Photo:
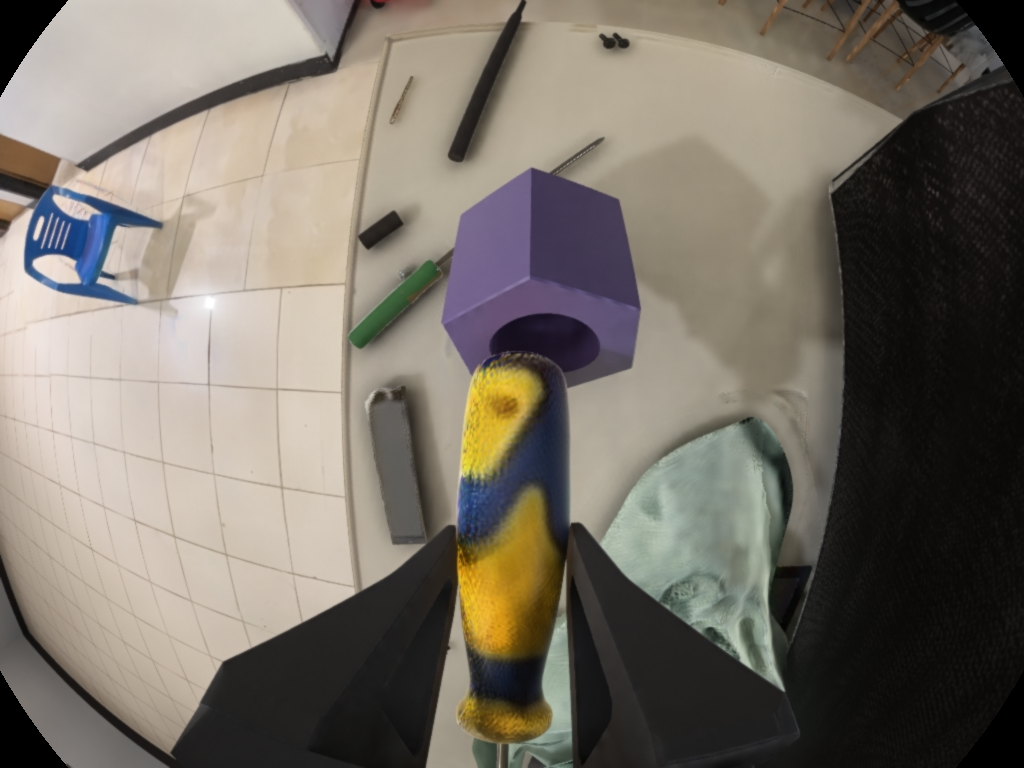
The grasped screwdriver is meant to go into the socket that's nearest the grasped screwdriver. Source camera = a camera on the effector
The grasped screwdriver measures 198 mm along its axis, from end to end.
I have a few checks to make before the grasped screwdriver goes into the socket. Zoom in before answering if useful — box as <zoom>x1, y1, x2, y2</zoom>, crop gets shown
<zoom>230, 188, 810, 768</zoom>
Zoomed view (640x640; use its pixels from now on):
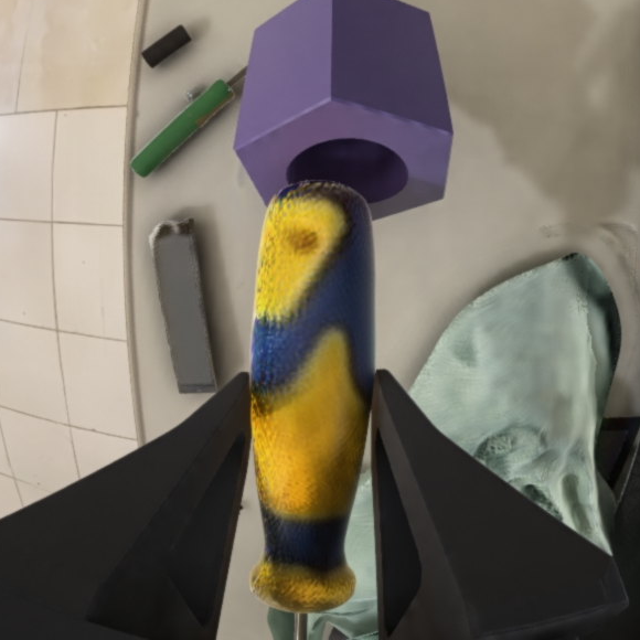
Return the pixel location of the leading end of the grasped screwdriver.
(319, 192)
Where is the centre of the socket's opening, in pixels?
(347, 176)
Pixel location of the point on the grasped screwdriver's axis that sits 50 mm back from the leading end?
(312, 383)
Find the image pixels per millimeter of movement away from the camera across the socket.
2.0
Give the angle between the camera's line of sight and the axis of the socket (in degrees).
58 degrees
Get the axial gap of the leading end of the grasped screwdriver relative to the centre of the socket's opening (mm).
2.7 mm
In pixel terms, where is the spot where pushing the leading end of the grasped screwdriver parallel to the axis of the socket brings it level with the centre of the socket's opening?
(319, 183)
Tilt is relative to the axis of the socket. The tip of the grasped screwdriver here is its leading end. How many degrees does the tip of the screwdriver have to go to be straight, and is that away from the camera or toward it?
7°, away from the camera
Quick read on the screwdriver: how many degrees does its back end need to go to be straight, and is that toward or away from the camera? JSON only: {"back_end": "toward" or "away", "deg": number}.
{"back_end": "toward", "deg": 7}
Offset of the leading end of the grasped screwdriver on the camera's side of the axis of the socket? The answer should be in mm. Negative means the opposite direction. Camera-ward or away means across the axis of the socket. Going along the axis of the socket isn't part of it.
-4.0
